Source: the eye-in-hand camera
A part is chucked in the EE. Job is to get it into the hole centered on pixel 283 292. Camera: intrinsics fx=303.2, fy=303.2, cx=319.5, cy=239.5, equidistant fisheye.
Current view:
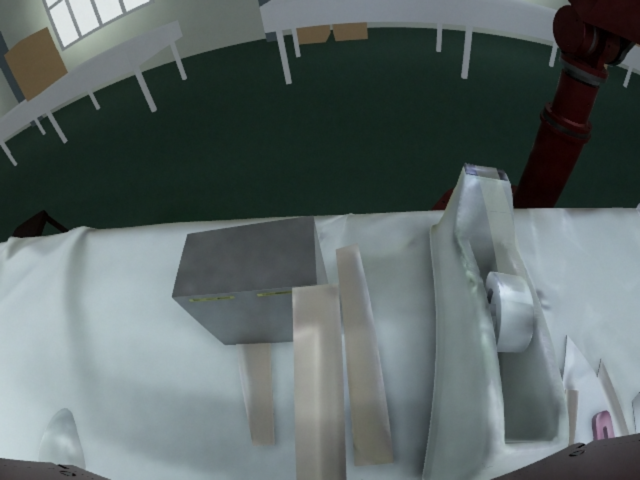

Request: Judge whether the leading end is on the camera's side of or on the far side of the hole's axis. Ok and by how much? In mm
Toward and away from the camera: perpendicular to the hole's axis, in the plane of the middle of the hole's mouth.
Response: camera's side, 13.4 mm

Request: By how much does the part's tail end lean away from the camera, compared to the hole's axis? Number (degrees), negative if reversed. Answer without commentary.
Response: 6

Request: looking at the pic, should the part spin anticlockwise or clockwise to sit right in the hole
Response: anticlockwise

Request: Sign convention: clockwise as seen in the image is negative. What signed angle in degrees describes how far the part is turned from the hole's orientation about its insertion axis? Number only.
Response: -5

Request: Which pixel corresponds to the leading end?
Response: (315, 284)

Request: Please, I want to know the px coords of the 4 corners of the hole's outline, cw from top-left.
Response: (261, 293), (304, 289), (305, 291), (262, 295)

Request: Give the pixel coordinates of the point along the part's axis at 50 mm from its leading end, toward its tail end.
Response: (319, 378)

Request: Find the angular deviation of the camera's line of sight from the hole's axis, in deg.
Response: 61°

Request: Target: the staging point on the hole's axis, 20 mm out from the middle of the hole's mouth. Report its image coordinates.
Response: (283, 324)

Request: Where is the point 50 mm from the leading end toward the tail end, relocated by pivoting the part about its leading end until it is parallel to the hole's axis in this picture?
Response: (320, 376)

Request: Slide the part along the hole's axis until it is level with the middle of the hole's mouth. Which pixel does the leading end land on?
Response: (314, 280)
